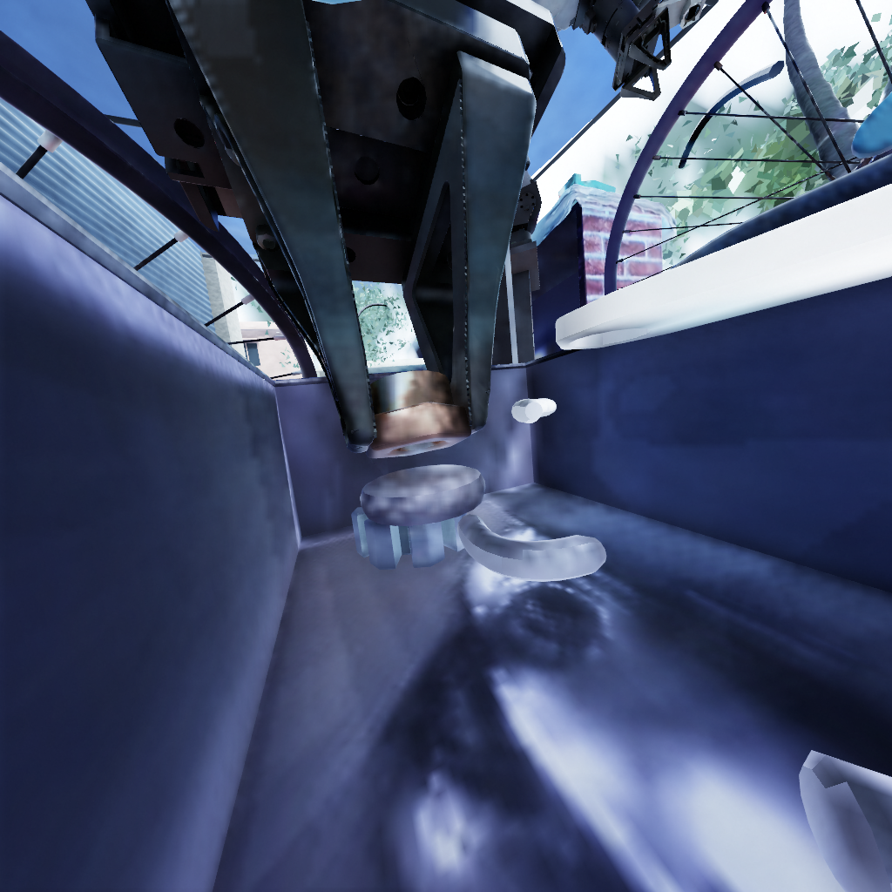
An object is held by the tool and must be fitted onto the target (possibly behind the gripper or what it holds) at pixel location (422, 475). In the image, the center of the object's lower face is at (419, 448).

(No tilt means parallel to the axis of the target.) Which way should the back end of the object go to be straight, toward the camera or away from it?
Toward the camera, by 14.2°.

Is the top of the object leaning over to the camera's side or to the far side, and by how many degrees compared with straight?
To the far side, 14.2 degrees.

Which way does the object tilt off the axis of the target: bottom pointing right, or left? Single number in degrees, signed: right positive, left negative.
3.8
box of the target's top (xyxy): [363, 462, 480, 493]
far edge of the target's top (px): (421, 464)
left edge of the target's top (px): (362, 482)
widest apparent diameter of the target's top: 118 px
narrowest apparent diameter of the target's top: 26 px
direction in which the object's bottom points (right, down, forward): [0.20, 0.97, -0.12]
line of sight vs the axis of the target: 77.6 degrees
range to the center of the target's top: 7.2 cm
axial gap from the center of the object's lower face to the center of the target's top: 7 mm
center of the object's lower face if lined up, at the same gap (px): (419, 448)
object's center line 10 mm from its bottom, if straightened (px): (414, 408)
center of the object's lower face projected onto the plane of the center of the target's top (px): (422, 475)
